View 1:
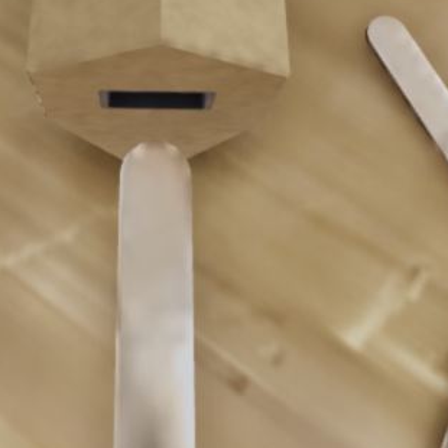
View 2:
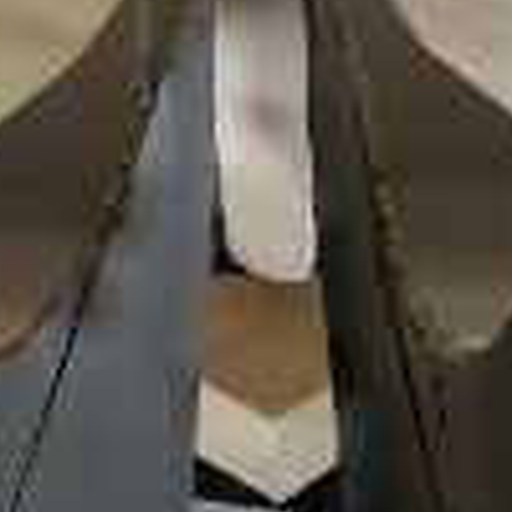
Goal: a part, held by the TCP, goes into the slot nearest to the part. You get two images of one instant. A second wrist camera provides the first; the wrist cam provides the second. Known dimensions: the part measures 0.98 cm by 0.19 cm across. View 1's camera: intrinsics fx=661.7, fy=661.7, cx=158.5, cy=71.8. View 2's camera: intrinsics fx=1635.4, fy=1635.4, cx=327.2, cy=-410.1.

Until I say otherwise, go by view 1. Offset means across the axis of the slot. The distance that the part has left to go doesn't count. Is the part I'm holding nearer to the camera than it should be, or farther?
It's nearer than it should be.

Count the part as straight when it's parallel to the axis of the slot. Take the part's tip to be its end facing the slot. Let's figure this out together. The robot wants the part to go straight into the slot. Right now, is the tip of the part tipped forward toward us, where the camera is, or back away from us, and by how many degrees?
Forward toward us, 3 degrees.

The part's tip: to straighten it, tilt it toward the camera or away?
Away, by 3°.
